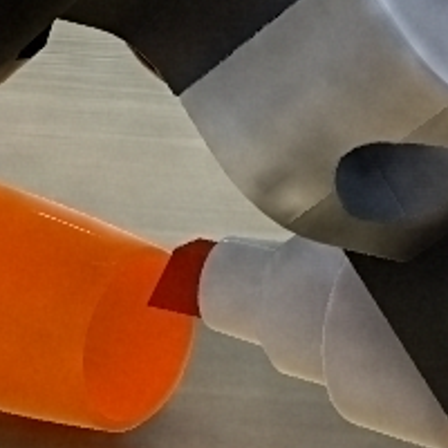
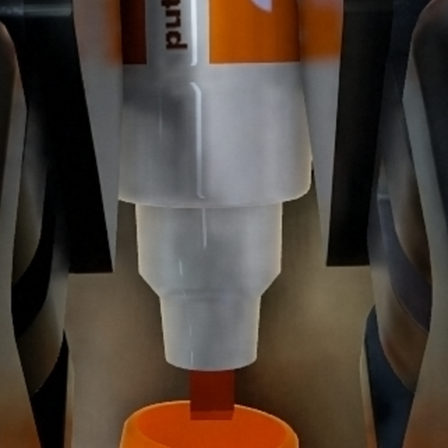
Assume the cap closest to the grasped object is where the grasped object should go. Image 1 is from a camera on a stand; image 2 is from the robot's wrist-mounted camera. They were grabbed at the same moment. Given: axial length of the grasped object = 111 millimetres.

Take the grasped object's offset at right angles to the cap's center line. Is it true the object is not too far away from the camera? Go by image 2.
Yes
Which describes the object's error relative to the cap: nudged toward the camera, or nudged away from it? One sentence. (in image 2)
It's nudged toward the camera.
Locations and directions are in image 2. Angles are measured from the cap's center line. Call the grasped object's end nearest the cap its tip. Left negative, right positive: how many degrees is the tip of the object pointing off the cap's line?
5°
